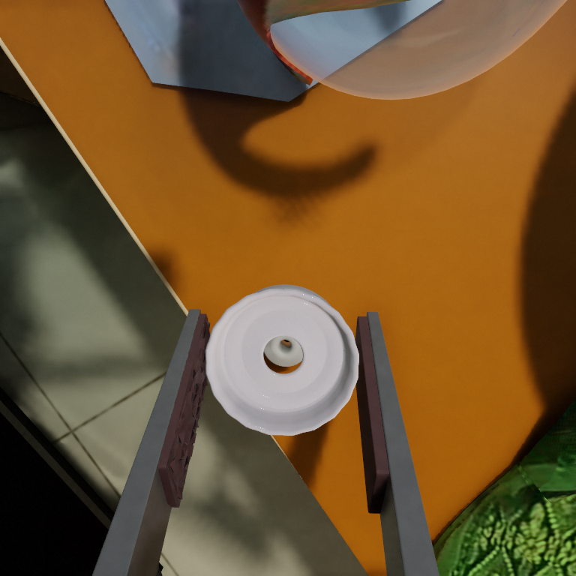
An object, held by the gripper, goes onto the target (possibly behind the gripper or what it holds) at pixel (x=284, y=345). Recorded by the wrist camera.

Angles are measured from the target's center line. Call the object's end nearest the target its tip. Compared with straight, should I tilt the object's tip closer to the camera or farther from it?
Closer to the camera.
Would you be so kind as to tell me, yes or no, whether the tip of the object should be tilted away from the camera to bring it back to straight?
No
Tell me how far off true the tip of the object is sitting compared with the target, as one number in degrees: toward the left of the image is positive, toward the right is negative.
4°
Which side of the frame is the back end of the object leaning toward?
Right
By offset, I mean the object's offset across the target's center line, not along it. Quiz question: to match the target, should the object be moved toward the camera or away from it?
Away from it
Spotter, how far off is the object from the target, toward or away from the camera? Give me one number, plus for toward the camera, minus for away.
+2.3 mm
